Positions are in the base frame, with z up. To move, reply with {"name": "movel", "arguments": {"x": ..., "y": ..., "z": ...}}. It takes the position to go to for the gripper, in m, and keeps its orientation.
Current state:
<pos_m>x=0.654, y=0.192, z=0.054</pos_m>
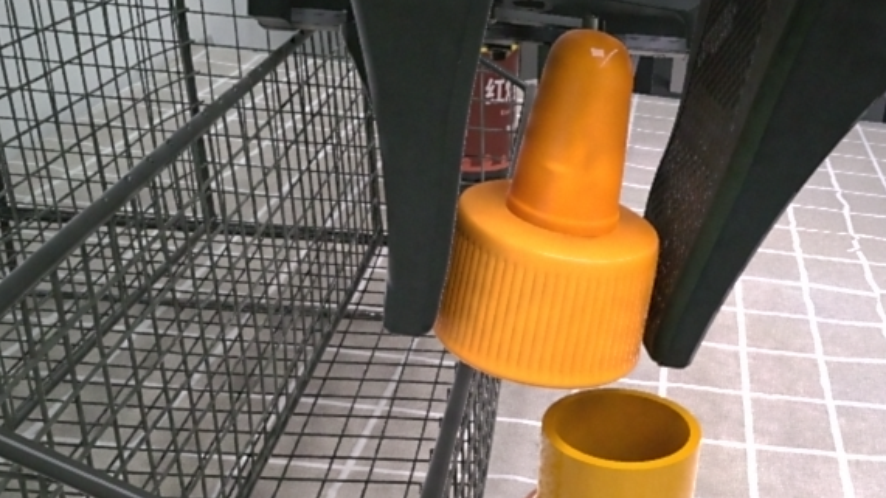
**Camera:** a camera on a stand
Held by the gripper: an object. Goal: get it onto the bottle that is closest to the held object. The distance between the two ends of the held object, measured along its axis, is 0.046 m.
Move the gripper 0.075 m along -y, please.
{"name": "movel", "arguments": {"x": 0.654, "y": 0.117, "z": 0.054}}

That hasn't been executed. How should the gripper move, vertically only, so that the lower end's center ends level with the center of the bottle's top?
{"name": "movel", "arguments": {"x": 0.654, "y": 0.192, "z": 0.041}}
